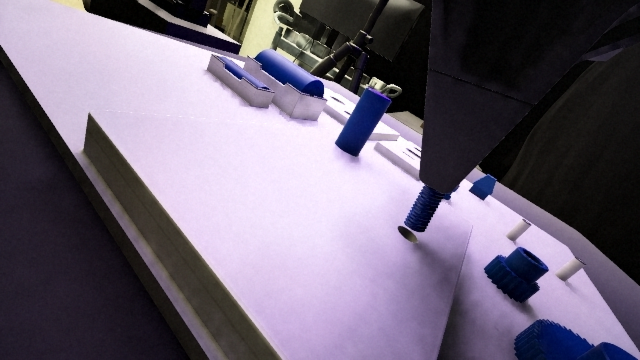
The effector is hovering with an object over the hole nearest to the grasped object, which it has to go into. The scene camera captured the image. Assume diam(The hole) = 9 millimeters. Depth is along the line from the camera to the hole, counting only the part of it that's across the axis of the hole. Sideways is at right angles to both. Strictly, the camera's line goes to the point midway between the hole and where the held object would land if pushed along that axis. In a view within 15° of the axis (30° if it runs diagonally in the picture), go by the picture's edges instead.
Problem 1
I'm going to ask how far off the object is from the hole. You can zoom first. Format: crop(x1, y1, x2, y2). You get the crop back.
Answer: crop(360, 150, 460, 250)
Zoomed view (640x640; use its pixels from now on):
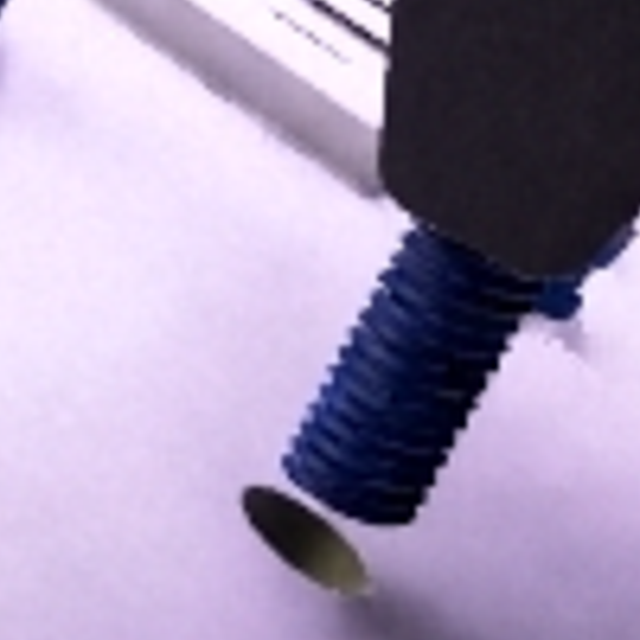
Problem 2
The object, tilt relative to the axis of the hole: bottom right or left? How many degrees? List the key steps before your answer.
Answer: Bottom at (345, 491)
10 mm back along its center line: (422, 350)
If it were straight, that would be at (448, 367)
The difference has a component of 30.0 px left
At about 18.32 px/mm, that's 30.0 / 18.32 = 1.6 mm
Its top leans asin(1.6 / 10) = 9° that way, so its bottom points right
Answer: 9° right
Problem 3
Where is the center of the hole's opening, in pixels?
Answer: (306, 538)
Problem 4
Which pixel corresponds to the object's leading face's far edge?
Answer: (360, 473)
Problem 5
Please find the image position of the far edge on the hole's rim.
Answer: (324, 517)
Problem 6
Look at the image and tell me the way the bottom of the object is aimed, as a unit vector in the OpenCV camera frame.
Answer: [-0.34, 0.88, 0.33]
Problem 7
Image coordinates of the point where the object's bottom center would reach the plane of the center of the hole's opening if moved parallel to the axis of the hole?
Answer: (307, 537)
